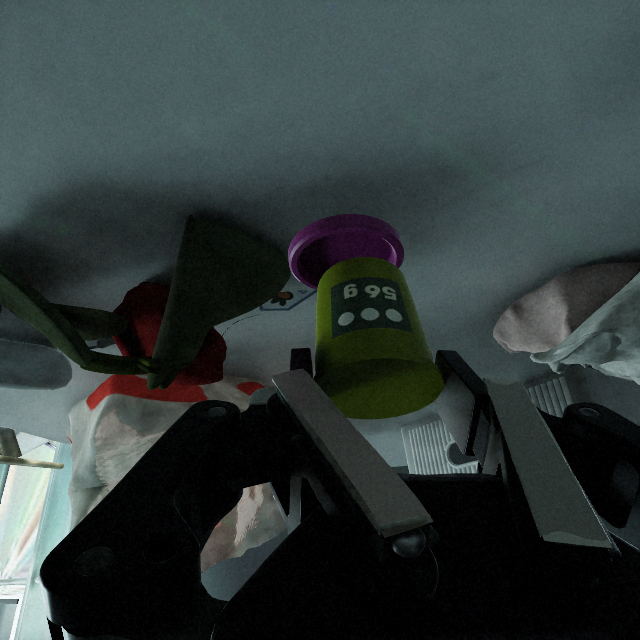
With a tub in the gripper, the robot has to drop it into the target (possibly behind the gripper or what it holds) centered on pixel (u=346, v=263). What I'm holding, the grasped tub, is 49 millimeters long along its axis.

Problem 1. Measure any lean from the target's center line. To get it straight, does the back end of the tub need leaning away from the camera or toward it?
Away from the camera

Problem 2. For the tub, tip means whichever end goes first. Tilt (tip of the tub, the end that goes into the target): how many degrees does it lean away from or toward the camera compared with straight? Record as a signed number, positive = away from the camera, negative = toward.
8°

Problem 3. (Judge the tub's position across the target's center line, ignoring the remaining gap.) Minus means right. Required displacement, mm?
5.3 mm

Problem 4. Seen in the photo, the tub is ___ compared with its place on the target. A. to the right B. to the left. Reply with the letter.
A

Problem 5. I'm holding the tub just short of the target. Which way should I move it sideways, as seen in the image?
Left.
